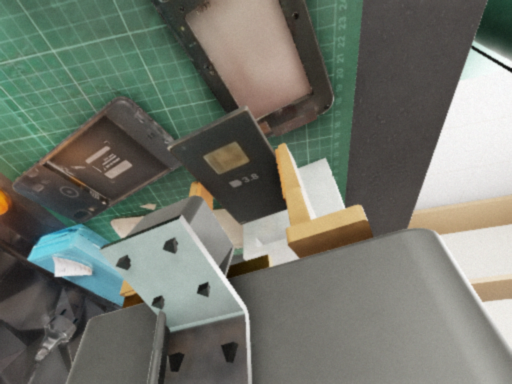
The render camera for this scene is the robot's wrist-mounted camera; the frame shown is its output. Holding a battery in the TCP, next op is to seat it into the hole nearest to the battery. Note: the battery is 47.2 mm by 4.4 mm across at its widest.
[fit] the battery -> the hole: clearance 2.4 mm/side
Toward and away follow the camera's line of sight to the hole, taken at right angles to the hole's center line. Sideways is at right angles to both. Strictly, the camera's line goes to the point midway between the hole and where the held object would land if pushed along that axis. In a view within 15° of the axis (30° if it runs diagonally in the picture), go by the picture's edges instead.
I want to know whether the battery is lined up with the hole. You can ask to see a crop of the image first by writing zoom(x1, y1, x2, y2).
zoom(160, 90, 380, 310)
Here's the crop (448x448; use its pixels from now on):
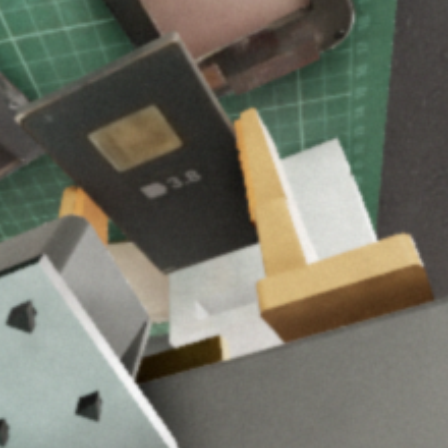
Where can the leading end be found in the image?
[225, 250]
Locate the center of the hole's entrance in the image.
[258, 290]
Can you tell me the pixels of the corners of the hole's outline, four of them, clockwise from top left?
[195, 300], [322, 259], [328, 279], [196, 320]
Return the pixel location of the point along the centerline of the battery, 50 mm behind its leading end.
[146, 149]
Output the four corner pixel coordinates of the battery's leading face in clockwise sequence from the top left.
[163, 266], [291, 223], [293, 233], [163, 276]
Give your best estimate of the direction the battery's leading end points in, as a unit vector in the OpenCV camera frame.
[0.46, 0.60, 0.66]
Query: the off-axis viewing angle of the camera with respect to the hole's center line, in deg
38°
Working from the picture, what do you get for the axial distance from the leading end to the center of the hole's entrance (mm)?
30.8 mm
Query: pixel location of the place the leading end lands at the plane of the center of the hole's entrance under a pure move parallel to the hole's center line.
[259, 296]
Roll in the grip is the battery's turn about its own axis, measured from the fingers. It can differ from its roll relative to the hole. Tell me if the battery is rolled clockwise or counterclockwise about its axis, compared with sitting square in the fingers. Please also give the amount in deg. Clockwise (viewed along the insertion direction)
Clockwise, 1°
